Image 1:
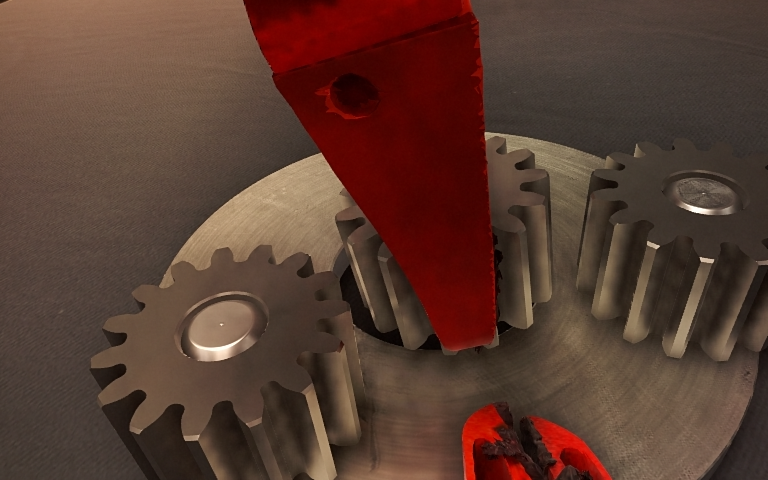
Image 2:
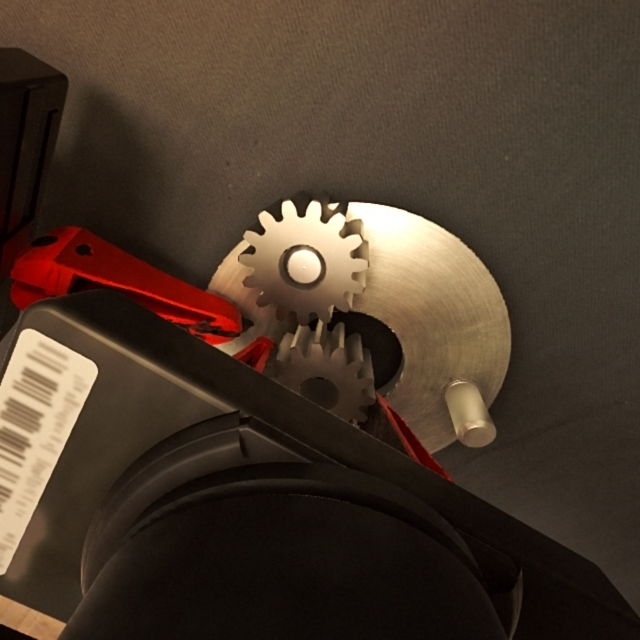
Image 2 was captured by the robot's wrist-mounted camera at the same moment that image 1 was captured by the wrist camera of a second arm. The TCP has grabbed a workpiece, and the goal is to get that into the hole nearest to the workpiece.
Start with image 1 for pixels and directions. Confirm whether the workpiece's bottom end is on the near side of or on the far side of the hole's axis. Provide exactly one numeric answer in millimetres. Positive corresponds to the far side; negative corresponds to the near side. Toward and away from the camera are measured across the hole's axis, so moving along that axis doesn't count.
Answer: -9.2
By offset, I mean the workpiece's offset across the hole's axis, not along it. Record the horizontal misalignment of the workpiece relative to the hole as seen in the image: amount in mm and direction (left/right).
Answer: 4.9 mm right
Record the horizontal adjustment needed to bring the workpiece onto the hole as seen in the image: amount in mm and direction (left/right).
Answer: 4.9 mm left
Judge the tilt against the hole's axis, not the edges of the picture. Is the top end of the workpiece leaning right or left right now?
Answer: Left
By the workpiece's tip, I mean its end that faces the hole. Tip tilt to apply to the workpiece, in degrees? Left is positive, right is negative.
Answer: +7°
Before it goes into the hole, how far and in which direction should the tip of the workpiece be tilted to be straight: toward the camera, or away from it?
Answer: 2° toward the camera
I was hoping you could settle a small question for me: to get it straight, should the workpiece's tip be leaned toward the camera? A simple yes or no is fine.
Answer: Yes
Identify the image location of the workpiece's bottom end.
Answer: [455, 280]
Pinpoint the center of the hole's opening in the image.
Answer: [434, 267]
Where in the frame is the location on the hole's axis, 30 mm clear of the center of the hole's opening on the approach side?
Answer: [429, 161]
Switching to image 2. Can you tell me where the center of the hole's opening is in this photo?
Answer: [346, 362]
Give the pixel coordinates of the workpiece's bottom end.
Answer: [322, 363]
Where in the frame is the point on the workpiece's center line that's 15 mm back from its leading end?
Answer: [320, 381]
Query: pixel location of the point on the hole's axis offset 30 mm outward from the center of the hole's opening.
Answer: [342, 407]
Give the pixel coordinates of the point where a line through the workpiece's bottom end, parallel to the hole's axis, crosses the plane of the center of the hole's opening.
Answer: [323, 358]
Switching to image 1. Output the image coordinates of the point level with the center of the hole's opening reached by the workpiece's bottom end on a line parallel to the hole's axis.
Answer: [455, 294]
